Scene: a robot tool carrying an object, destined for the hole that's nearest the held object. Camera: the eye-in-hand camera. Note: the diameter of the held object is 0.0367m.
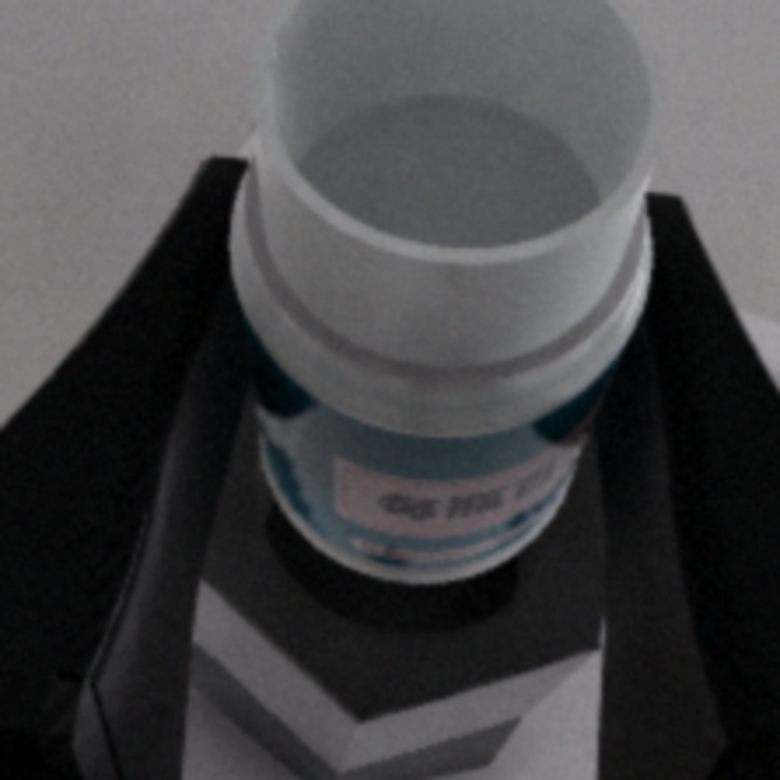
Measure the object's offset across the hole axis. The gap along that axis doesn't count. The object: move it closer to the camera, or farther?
Farther
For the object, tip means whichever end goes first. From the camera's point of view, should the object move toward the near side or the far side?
Toward the far side.
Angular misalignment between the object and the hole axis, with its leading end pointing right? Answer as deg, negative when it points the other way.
3
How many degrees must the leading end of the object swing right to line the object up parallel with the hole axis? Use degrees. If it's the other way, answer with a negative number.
-3
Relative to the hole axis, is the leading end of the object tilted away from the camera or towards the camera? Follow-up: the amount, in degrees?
Towards, 1°
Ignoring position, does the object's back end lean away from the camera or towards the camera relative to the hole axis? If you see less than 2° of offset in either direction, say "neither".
neither
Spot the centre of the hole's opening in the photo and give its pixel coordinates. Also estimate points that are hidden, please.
(413, 482)
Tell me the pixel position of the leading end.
(418, 438)
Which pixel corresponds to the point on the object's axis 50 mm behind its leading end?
(445, 213)
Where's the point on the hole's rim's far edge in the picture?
(452, 348)
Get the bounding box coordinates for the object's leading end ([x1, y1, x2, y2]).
[263, 302, 570, 585]
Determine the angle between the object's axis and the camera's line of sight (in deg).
22°
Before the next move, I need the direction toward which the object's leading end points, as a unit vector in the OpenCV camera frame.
[-0.05, 0.54, 0.84]
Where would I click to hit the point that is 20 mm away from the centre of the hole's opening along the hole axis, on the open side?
(429, 429)
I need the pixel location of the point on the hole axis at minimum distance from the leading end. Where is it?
(431, 421)
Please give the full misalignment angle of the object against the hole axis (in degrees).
3°
